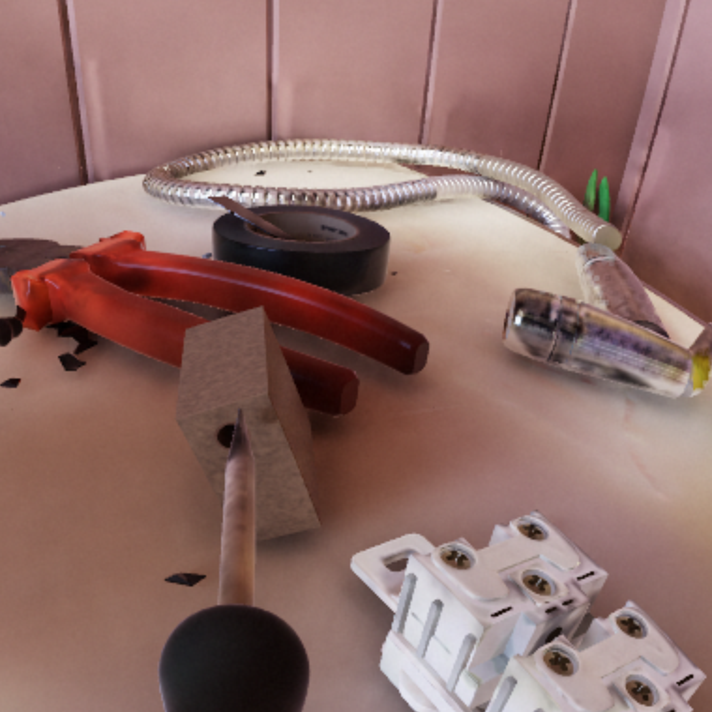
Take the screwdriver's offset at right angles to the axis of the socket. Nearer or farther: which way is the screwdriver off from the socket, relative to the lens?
Nearer
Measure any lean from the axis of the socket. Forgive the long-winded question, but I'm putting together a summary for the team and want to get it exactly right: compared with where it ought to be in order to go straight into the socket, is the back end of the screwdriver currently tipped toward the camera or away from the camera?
Toward
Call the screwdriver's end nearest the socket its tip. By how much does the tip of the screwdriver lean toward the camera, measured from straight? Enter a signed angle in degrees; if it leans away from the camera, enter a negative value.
-5°
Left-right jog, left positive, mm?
1.8 mm
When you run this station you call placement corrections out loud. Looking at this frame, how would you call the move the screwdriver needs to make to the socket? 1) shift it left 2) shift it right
1
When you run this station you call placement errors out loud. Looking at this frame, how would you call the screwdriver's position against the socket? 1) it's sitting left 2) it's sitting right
2
